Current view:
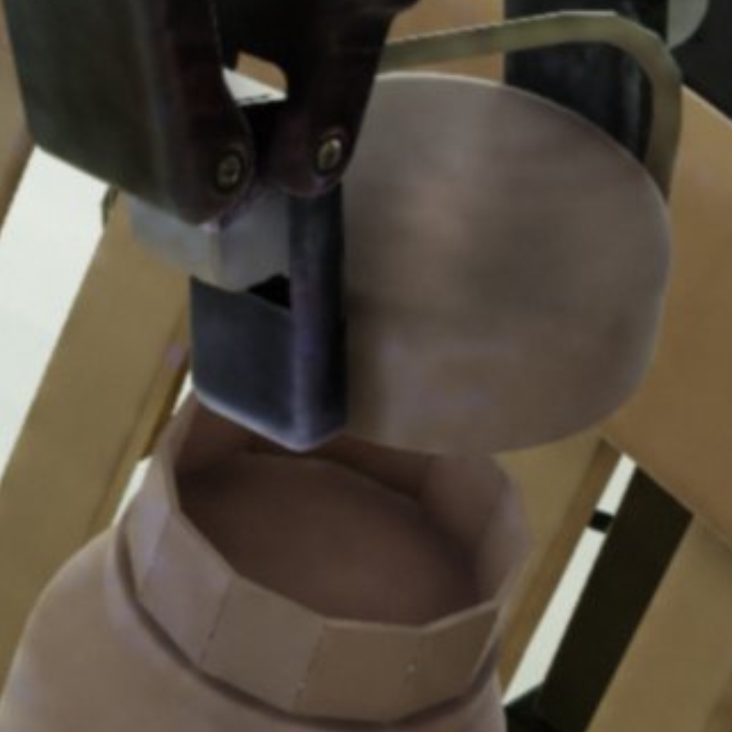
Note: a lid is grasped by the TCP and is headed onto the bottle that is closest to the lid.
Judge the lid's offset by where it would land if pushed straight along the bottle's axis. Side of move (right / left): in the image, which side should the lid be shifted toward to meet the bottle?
Left
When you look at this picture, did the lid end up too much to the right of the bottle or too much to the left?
right
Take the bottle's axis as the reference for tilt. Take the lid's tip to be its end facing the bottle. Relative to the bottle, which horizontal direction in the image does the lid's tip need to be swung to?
Left
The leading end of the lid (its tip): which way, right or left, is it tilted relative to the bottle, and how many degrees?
Right, 10°
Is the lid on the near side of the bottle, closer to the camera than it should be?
Yes
